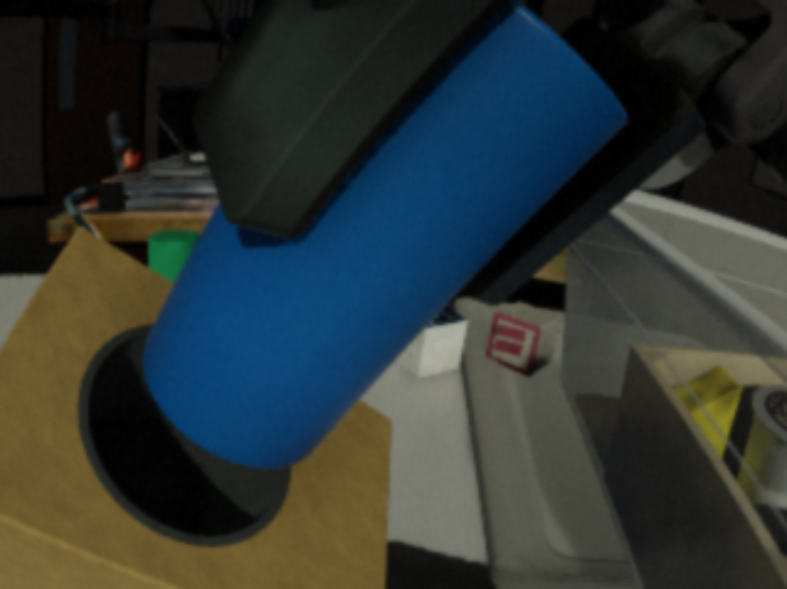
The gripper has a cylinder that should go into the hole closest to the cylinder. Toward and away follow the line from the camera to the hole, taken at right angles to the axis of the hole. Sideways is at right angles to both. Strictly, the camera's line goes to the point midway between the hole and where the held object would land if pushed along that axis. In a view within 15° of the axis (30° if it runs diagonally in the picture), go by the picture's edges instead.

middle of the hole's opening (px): [193, 427]
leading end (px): [236, 385]
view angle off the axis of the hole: 39°
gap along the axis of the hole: 0.0039 m
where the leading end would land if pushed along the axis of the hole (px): [222, 398]
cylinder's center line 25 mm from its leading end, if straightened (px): [349, 285]

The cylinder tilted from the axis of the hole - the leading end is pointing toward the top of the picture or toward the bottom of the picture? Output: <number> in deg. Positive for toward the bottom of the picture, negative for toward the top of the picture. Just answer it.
+10

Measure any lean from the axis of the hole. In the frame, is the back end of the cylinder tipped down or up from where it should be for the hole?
up

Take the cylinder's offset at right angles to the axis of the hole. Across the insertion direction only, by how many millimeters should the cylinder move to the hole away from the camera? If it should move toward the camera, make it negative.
-8.0 mm

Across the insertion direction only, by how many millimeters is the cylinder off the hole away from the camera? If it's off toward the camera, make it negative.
+8.0 mm
